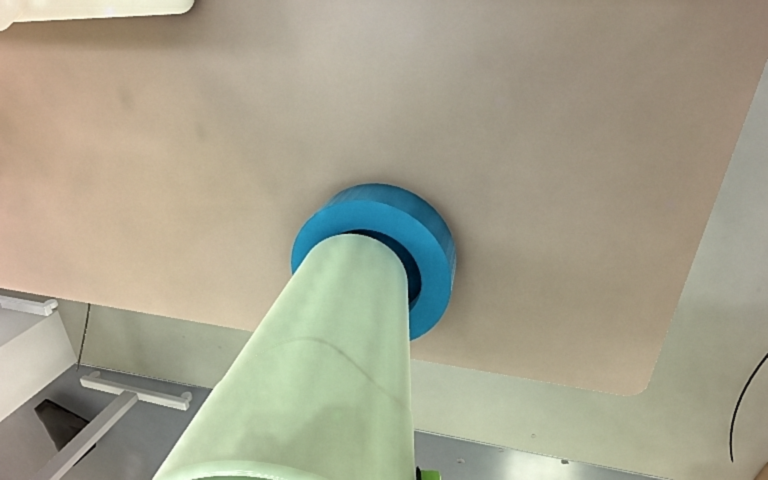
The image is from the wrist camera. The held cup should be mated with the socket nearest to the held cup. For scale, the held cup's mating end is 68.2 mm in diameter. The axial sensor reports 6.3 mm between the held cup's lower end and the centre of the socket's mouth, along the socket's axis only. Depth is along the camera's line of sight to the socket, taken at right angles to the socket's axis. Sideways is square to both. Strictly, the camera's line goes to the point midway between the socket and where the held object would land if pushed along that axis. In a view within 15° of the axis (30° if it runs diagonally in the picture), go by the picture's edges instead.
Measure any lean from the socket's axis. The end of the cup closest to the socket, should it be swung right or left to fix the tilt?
It should be swung right.
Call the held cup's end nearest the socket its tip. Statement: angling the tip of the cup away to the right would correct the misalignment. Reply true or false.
true
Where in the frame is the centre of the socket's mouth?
(367, 278)
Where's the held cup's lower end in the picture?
(354, 279)
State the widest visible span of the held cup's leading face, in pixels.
105
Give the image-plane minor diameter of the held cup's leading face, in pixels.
87
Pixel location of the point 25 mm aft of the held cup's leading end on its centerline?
(347, 303)
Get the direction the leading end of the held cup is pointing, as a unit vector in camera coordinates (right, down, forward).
[0.09, -0.46, 0.89]
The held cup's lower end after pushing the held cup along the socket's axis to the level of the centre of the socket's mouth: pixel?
(357, 274)
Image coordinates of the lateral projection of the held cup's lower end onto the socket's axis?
(365, 283)
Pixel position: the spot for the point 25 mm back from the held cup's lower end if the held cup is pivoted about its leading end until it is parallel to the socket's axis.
(341, 301)
